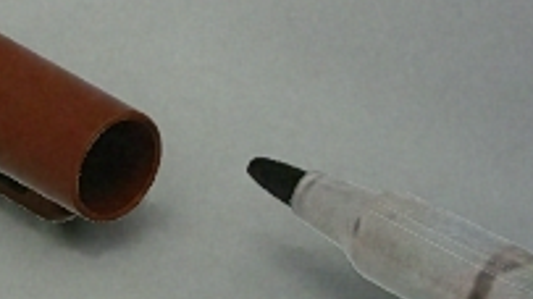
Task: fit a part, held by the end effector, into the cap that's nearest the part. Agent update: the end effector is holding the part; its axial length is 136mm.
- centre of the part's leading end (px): (250, 164)
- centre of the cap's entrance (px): (119, 168)
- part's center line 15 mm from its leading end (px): (374, 228)
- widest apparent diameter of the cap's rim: 102 px
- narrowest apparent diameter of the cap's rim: 66 px
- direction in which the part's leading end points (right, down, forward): [-0.62, -0.39, 0.68]
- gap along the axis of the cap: 0.9 cm
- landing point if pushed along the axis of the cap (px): (182, 128)
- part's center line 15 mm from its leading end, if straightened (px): (373, 229)
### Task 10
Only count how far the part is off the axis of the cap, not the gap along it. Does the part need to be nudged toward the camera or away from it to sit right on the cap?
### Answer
Toward it
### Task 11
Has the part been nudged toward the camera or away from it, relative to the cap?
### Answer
Away from it
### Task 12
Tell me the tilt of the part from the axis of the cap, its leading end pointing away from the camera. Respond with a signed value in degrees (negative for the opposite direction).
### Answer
0
